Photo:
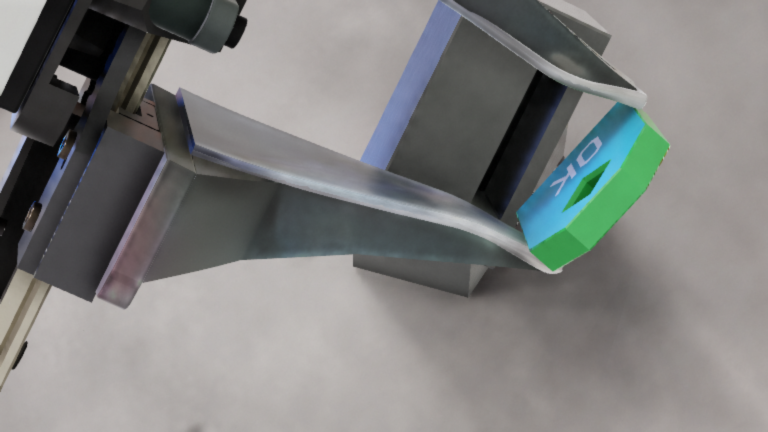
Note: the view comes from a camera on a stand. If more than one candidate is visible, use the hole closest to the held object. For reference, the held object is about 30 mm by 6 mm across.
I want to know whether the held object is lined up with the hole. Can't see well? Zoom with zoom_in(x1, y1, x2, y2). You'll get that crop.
zoom_in(398, 0, 768, 370)
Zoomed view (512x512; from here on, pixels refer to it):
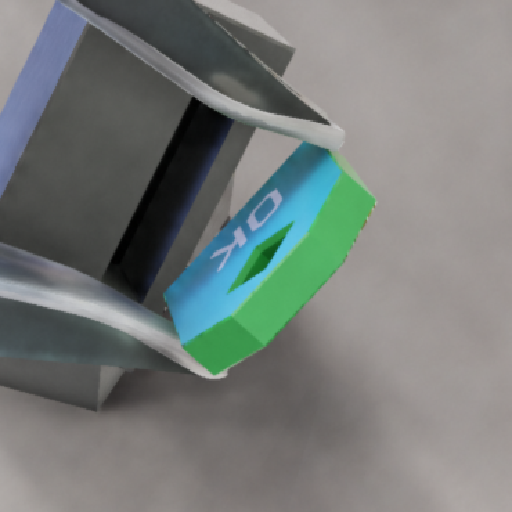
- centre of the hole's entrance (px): [168, 198]
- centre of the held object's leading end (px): [253, 226]
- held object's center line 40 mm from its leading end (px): [287, 289]
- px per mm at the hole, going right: 7.0
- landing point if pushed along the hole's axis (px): [219, 182]
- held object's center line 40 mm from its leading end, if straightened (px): [310, 299]

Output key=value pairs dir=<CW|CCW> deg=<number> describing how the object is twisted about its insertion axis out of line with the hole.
dir=CW deg=16

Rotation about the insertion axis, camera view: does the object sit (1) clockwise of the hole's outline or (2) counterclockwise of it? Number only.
1

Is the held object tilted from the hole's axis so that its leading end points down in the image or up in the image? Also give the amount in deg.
down, 2°

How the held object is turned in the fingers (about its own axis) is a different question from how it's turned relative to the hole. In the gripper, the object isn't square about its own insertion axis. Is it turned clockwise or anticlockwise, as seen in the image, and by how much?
clockwise, 15°

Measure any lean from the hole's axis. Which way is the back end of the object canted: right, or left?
It's canted left.

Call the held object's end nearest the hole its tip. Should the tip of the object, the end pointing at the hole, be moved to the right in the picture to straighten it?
No

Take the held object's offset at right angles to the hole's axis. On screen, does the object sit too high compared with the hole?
Yes

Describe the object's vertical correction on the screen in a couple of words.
Move it down
